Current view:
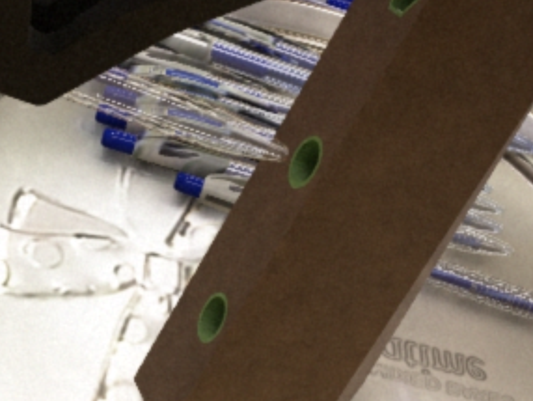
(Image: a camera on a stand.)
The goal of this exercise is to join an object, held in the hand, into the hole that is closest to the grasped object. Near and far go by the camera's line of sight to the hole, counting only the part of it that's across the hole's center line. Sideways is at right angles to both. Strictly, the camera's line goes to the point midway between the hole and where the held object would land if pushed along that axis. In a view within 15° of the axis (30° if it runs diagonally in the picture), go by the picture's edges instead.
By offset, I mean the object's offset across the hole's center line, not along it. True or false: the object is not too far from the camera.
True
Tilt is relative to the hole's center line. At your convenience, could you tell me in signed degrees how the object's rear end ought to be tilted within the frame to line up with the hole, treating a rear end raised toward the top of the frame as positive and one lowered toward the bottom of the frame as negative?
+4°
